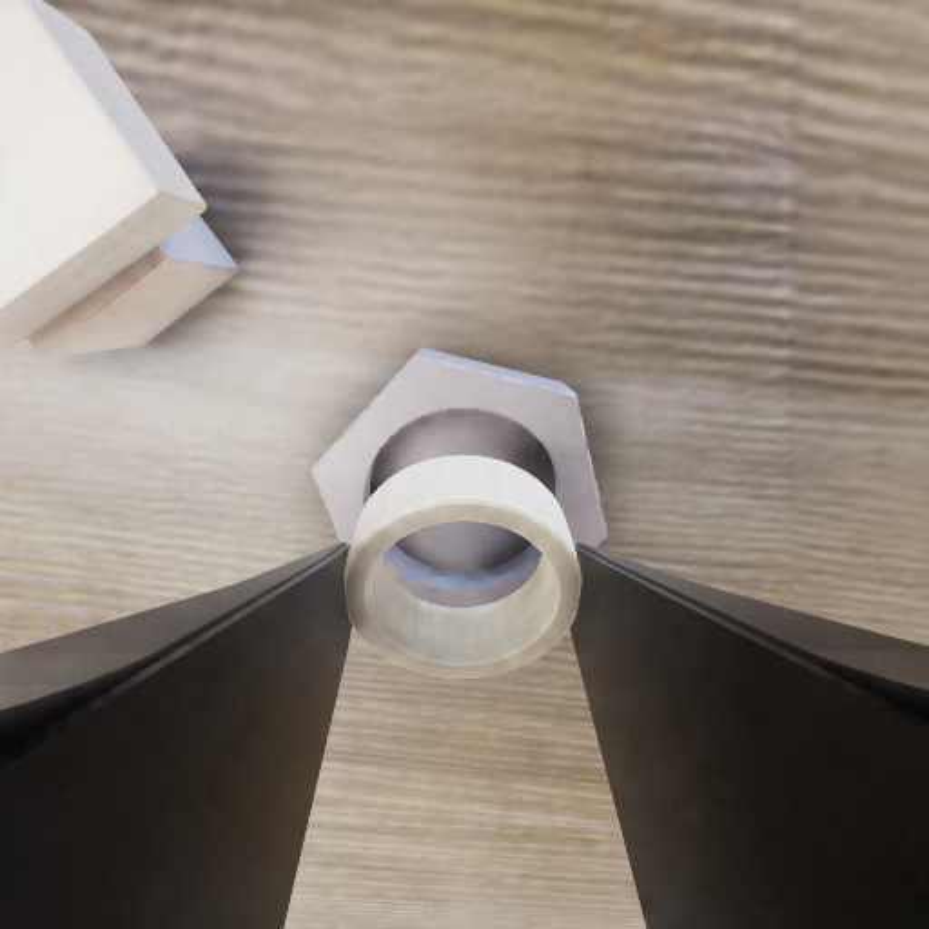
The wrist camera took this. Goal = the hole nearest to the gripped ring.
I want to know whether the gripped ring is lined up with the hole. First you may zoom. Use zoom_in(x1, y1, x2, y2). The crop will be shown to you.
zoom_in(300, 300, 710, 710)
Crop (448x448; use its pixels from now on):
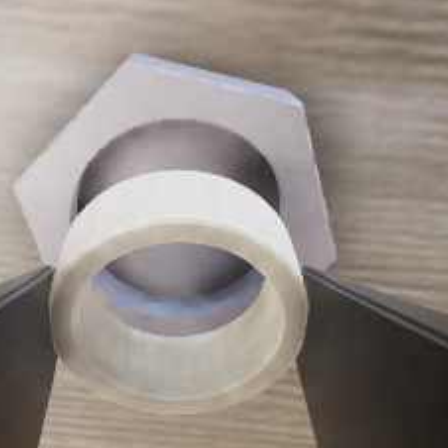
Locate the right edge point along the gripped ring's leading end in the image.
[292, 269]
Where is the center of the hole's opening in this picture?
[178, 224]
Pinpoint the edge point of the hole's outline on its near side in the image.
[178, 117]
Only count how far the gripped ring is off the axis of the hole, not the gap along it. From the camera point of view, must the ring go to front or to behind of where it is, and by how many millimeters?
To front, 2.3 mm
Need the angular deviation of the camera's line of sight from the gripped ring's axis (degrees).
38°
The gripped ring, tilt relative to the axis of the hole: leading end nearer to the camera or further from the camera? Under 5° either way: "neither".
nearer
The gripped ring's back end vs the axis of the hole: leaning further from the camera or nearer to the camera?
further
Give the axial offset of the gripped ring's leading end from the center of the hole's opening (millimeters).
16.4 mm
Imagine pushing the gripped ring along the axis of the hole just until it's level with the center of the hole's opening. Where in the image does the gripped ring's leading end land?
[177, 234]
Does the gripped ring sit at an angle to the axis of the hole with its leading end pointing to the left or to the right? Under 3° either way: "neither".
neither
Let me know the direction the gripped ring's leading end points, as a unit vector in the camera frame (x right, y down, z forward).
[-0.01, -0.49, 0.87]
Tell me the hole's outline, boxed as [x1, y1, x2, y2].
[70, 118, 287, 319]
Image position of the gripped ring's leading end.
[177, 270]
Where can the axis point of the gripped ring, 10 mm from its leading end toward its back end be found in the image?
[178, 308]
